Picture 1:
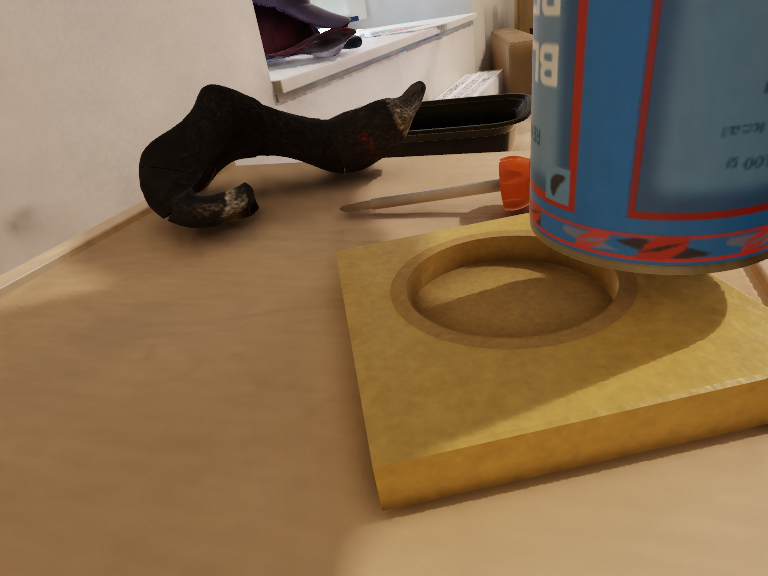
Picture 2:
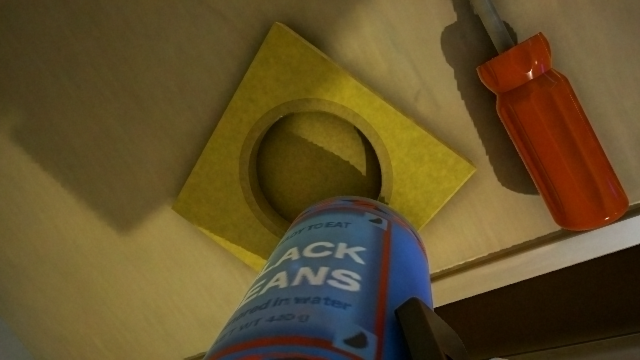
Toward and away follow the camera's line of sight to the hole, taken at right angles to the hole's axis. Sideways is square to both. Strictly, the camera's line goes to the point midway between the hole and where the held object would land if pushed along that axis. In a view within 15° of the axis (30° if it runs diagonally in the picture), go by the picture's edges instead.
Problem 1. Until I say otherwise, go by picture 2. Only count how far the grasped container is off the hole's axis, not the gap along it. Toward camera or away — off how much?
24.3 mm away from the camera.
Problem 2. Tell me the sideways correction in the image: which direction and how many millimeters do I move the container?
Left, 37.8 mm
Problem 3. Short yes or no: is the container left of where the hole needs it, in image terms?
No
